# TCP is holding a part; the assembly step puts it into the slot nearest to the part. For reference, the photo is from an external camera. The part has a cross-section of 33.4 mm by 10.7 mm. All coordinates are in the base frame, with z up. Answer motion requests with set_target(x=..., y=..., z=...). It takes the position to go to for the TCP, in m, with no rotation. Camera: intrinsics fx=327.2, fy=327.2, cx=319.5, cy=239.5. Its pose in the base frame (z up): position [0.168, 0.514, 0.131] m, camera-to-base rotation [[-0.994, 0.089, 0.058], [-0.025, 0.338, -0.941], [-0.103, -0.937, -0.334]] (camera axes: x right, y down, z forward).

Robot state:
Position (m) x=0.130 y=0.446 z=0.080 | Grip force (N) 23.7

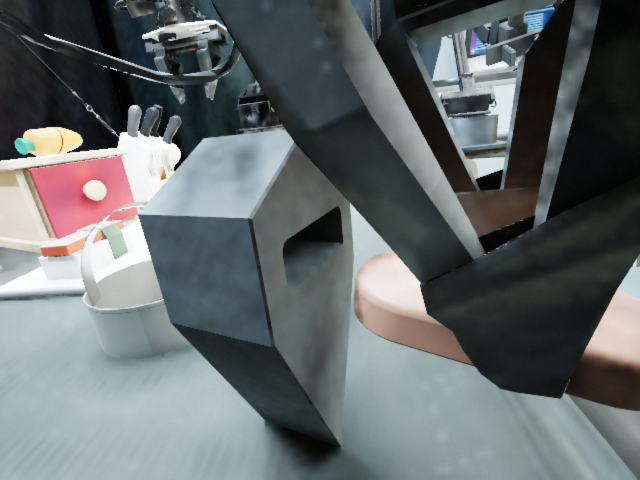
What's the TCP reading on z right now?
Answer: 0.080
